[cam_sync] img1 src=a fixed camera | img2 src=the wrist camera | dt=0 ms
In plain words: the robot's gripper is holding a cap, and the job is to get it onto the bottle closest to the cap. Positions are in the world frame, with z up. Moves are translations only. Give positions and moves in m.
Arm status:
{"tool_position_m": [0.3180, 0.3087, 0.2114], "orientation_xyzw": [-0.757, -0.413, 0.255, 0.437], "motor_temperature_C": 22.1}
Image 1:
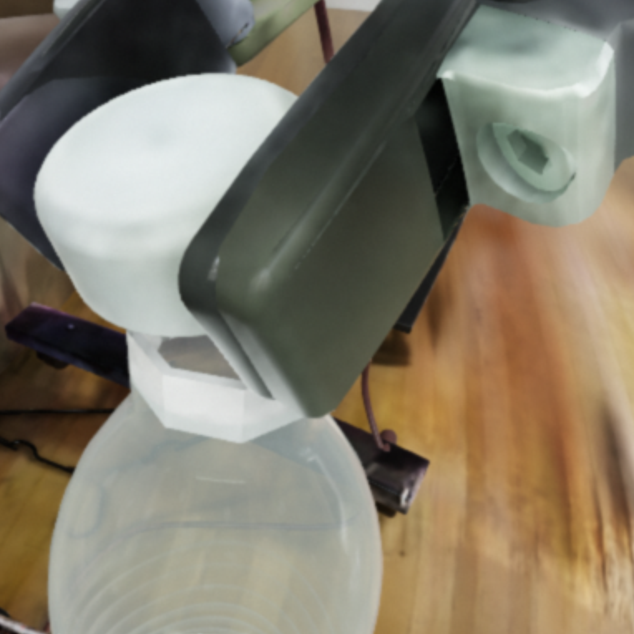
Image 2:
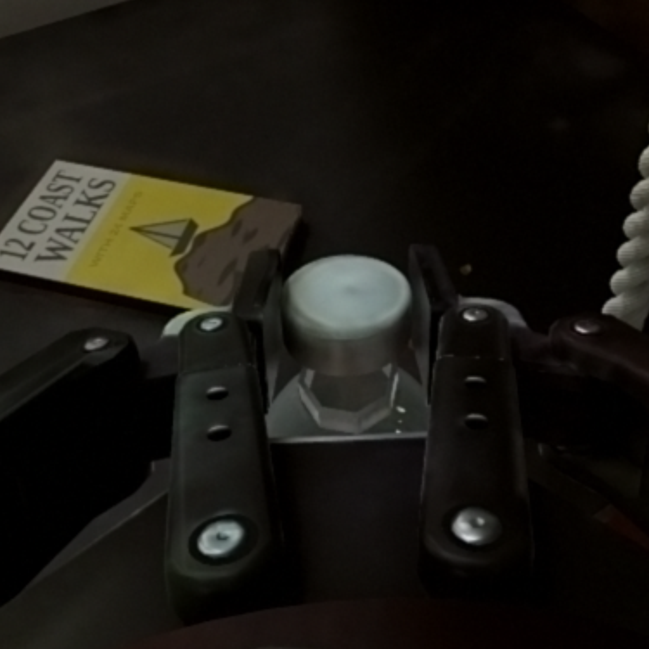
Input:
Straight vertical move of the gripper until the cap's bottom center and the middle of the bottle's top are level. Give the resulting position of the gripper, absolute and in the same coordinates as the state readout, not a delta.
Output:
[0.3180, 0.3087, 0.1983]
